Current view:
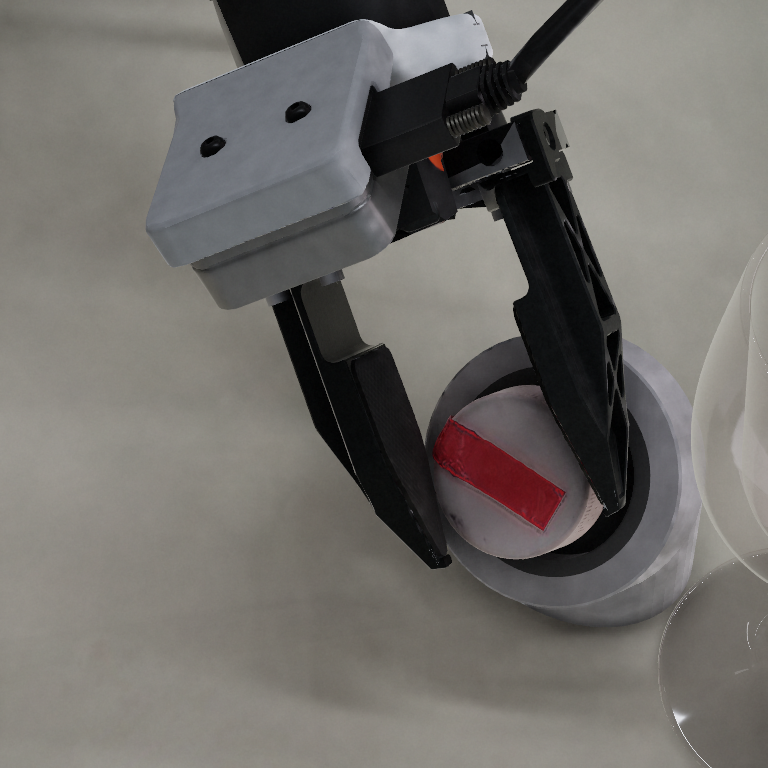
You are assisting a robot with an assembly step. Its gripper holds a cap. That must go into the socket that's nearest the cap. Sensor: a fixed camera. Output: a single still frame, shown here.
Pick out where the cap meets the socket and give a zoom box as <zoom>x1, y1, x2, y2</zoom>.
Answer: <zoom>320, 250, 690, 620</zoom>
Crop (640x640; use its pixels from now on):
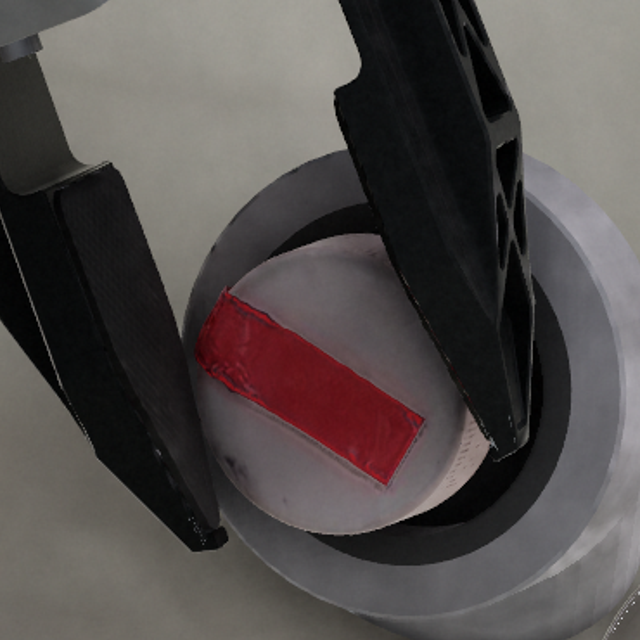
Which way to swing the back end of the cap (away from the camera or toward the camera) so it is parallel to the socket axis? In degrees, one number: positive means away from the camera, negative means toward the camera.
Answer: 0
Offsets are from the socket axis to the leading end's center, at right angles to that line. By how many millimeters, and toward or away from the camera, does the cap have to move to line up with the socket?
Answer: 0.7 mm toward the camera.
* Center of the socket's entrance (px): (396, 383)
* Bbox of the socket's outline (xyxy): [255, 230, 542, 536]
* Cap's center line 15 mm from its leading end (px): (326, 392)
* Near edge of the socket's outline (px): (535, 339)
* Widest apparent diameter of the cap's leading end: 291 px
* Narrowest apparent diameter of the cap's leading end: 267 px
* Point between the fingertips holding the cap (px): (359, 500)
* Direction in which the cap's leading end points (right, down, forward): [0.41, -0.10, 0.91]
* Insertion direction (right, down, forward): [0.41, -0.09, 0.91]
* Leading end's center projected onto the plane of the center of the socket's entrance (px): (387, 371)
